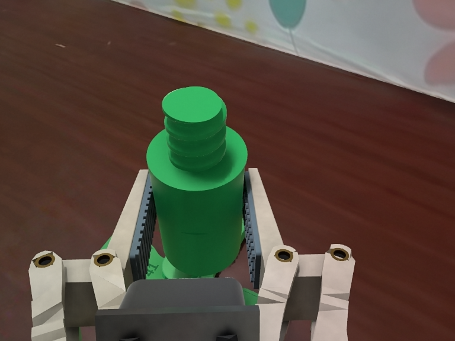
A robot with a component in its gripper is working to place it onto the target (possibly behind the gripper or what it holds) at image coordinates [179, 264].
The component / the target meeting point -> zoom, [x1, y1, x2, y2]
[110, 130, 290, 310]
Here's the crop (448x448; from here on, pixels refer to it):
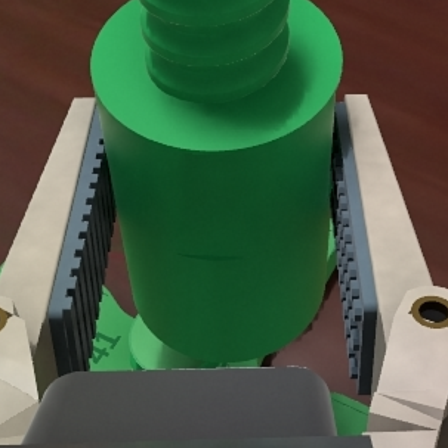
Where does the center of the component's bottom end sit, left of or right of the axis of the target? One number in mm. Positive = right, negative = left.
14.2
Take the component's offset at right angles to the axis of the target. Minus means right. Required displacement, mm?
14.2 mm
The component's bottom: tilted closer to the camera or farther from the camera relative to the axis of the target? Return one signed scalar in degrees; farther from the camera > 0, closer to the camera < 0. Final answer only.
0
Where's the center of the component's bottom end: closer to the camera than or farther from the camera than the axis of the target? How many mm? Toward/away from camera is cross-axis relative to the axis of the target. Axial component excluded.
closer, 3.5 mm
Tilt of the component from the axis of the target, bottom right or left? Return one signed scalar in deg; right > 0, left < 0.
-2
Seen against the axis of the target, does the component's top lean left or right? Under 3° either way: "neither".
neither
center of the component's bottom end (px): x=229, y=274
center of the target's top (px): x=174, y=333
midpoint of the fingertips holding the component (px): x=222, y=142
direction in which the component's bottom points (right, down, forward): [-0.02, 0.68, 0.73]
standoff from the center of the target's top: 26.4 mm
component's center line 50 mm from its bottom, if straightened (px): x=213, y=121
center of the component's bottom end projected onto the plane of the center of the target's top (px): x=235, y=336
